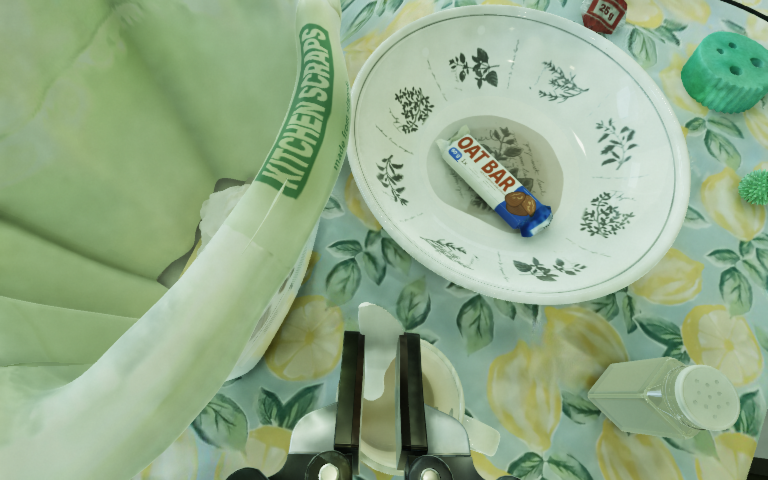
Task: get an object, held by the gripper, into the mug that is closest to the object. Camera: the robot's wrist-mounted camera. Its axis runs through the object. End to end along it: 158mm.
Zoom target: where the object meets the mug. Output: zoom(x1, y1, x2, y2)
zoom(180, 170, 490, 480)
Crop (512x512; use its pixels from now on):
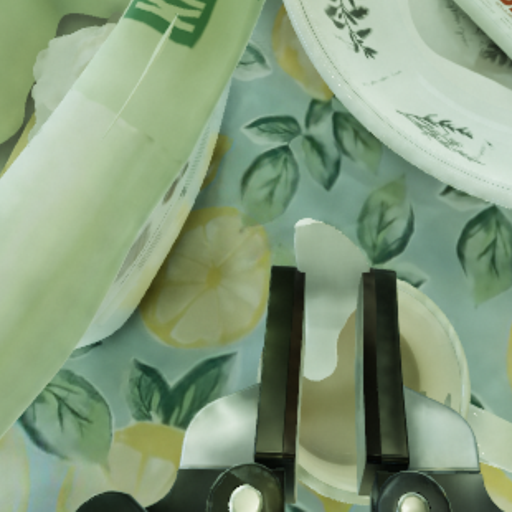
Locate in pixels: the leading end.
(315, 377)
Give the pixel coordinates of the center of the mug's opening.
(365, 380)
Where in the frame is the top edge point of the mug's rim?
(363, 279)
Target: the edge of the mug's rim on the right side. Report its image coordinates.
(463, 380)
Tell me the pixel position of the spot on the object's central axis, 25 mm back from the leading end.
(317, 365)
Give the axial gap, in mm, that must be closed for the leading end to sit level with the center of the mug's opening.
Unclear from nearly end-on: roughly 0 to 25 mm. A look from the side would help.
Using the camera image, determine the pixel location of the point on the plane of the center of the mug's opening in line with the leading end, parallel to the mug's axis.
(315, 378)
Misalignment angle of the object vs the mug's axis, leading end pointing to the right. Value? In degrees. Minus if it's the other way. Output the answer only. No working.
0
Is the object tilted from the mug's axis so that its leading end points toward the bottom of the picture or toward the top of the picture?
down
